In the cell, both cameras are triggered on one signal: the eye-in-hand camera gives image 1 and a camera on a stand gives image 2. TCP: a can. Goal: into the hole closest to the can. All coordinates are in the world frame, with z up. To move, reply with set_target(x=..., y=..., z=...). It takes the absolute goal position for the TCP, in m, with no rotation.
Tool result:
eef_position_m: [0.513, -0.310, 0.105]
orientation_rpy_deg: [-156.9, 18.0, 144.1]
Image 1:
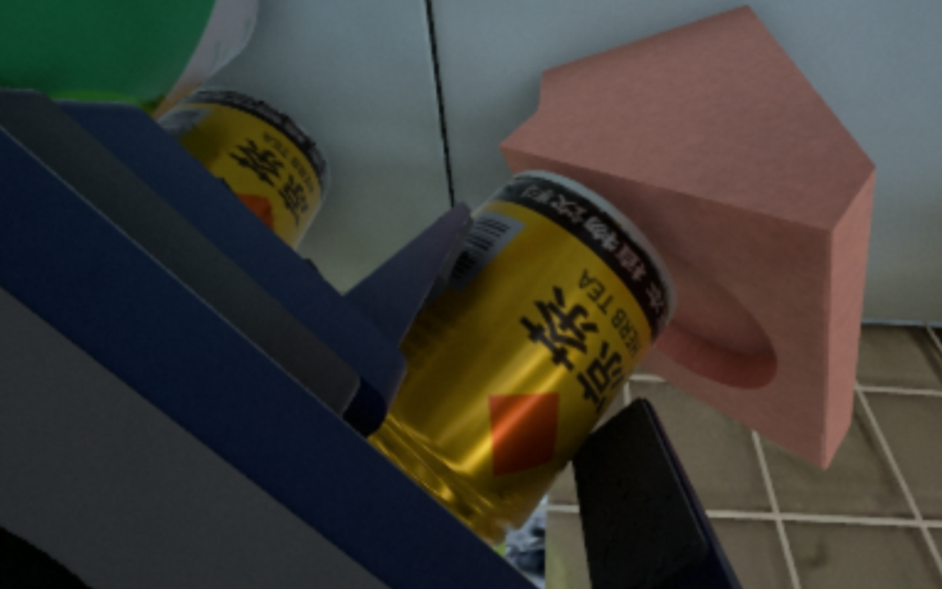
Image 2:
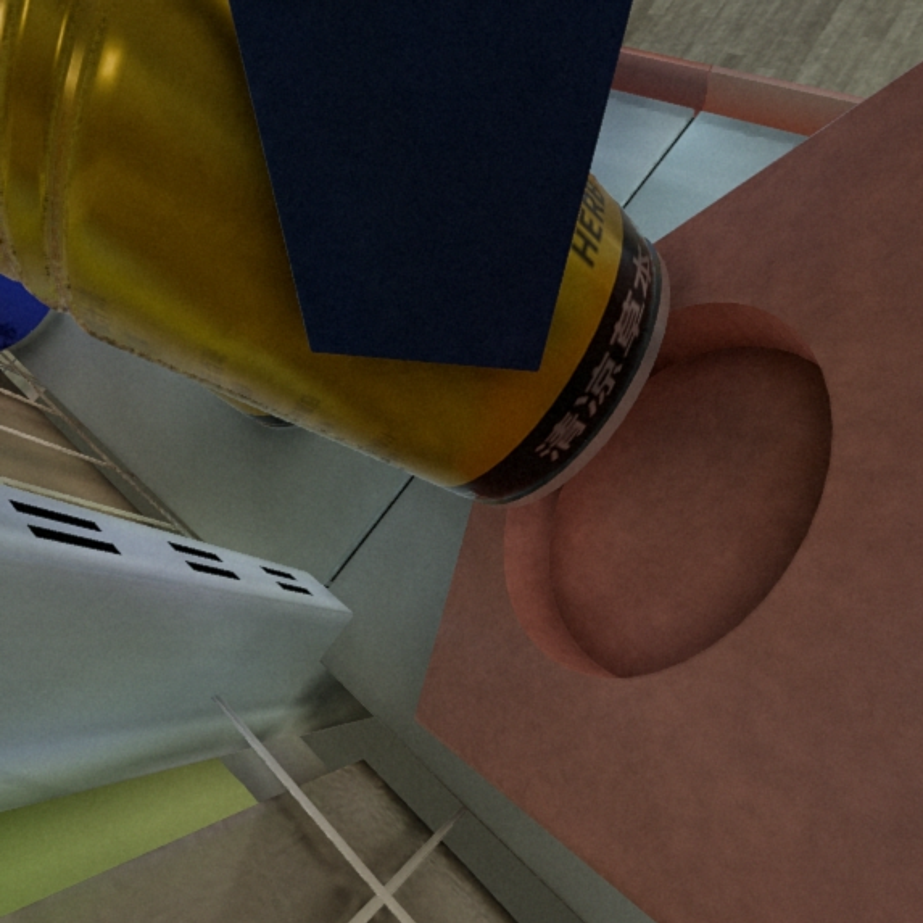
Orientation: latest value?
[-156.9, 18.0, 144.1]

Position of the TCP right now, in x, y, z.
[0.513, -0.310, 0.105]
